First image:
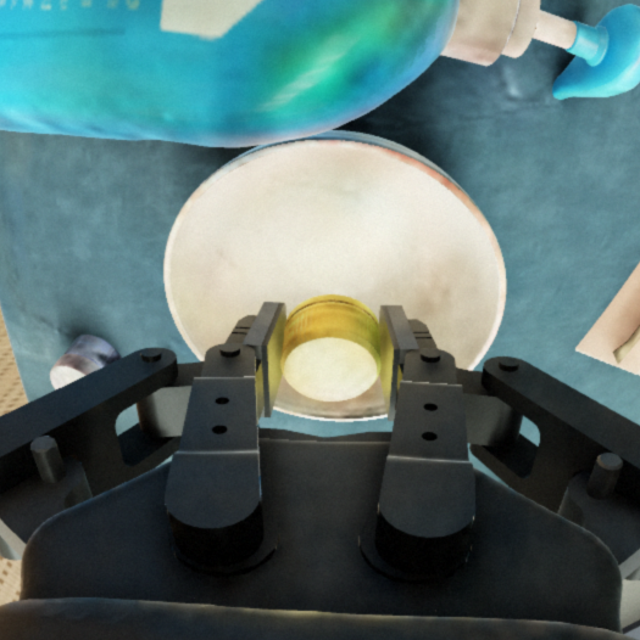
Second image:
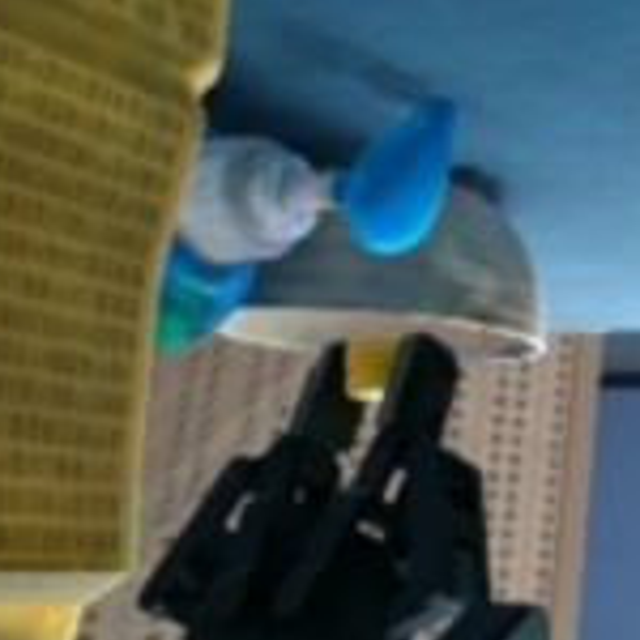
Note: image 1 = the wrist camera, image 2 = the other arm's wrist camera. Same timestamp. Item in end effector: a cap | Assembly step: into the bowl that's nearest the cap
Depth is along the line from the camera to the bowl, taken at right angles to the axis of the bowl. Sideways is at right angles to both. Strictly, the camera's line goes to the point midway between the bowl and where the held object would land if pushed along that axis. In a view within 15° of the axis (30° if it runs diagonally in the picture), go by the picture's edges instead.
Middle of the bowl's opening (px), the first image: [330, 311]
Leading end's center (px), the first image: [332, 332]
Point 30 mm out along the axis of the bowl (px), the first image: [320, 376]
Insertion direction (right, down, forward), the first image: [0.08, -0.45, 0.89]
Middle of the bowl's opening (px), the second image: [377, 338]
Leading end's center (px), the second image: [394, 345]
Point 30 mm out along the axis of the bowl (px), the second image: [367, 420]
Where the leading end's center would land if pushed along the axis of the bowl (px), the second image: [395, 341]
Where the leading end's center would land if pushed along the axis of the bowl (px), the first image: [332, 329]
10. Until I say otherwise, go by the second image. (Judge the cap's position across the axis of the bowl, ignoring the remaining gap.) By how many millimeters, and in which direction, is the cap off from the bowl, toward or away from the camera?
4.6 mm away from the camera
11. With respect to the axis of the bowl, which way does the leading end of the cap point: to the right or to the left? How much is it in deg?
Left, 3°
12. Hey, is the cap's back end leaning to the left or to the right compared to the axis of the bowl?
Right
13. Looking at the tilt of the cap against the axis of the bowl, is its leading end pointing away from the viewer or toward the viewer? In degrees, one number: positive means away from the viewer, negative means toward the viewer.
3
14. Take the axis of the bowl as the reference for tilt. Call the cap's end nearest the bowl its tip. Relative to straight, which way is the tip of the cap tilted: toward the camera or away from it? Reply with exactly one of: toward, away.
away
